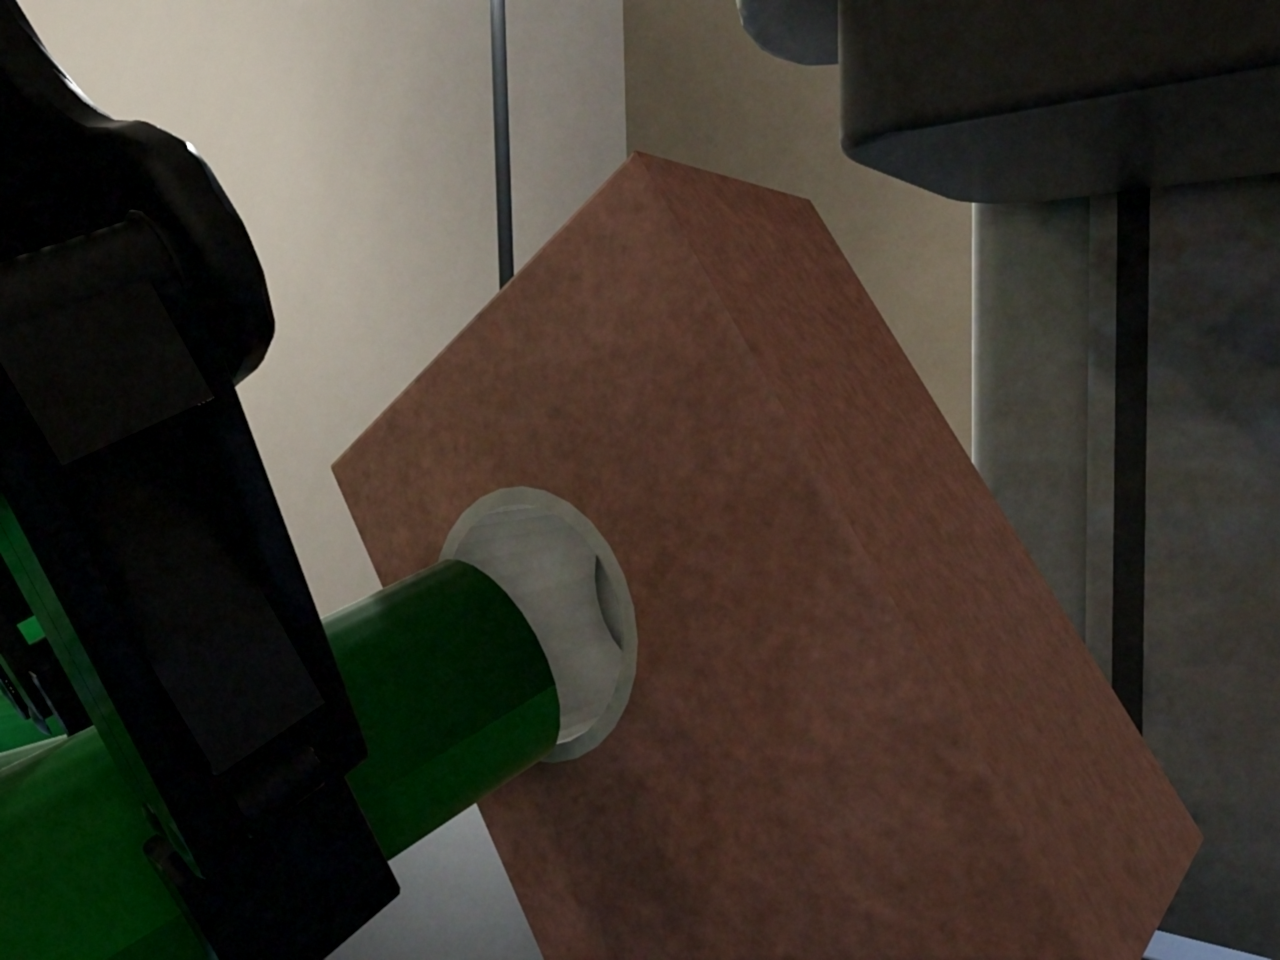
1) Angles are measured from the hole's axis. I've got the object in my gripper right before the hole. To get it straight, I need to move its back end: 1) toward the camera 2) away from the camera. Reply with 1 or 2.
1
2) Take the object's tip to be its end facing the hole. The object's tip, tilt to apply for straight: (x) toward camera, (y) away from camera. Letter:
y
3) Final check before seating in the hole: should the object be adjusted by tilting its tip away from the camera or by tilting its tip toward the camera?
It should be adjusted by tilting its tip 15° away from the camera.
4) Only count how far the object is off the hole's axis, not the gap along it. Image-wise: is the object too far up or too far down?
Too far down
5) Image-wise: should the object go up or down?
Up
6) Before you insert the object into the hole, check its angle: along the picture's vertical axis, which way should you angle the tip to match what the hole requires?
Down
